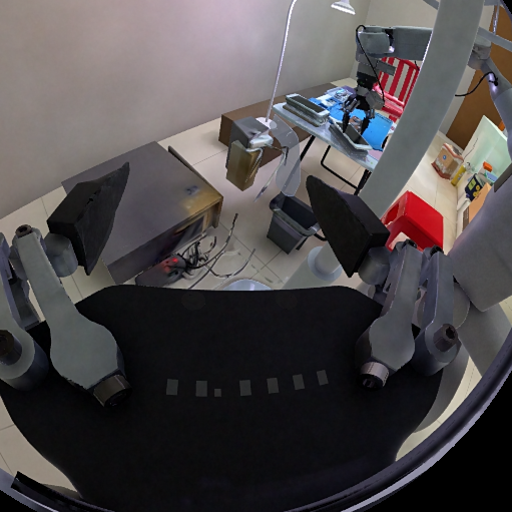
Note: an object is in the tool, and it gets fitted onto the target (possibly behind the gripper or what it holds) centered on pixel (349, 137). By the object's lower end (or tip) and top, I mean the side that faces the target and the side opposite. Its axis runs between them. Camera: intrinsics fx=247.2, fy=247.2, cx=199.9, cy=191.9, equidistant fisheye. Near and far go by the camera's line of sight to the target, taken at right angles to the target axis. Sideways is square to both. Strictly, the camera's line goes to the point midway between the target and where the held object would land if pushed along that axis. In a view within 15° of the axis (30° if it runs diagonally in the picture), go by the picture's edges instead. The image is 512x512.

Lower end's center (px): [351, 135]
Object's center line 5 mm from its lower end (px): [351, 133]
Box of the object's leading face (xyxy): [330, 121, 372, 150]
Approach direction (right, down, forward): [-0.07, 0.70, 0.71]
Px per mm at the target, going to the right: 0.3
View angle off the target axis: 67 degrees

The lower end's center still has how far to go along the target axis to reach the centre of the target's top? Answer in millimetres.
Hard to tell at this size: about 0 to 36 mm. A closer look would help.
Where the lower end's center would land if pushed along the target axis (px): [349, 138]
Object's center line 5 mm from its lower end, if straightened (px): [351, 133]
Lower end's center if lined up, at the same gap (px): [350, 134]
